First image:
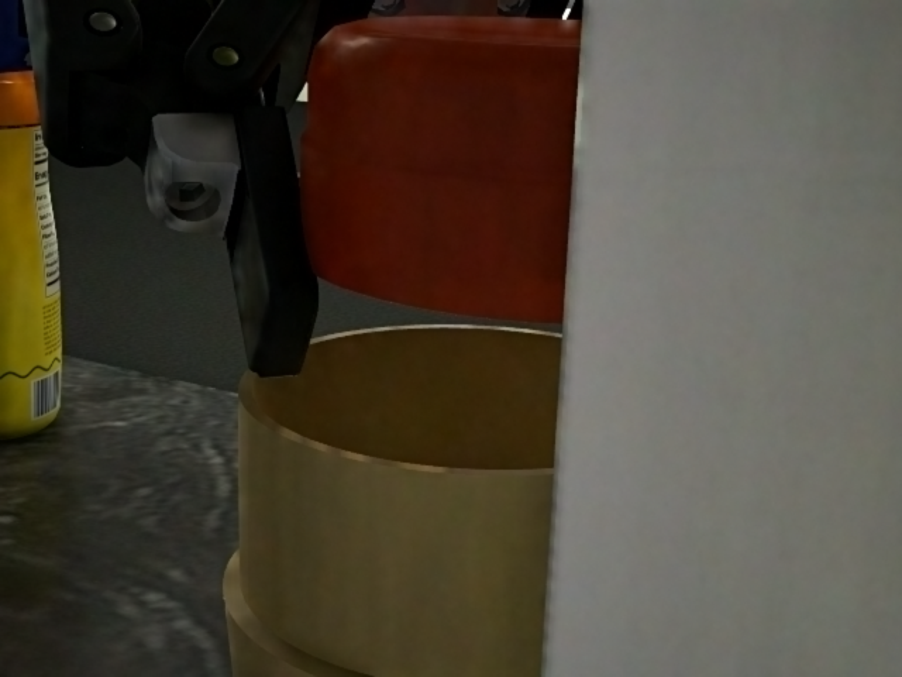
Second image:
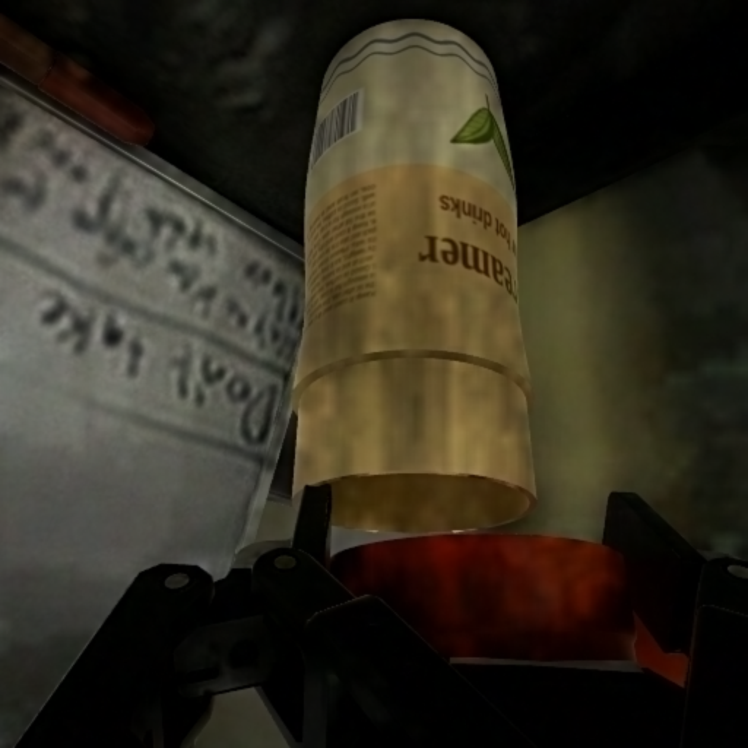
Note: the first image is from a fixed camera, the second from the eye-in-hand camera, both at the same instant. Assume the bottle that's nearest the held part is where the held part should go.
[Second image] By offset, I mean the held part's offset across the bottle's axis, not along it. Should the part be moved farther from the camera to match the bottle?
Yes

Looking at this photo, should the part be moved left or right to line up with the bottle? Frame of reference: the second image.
It should be moved left.
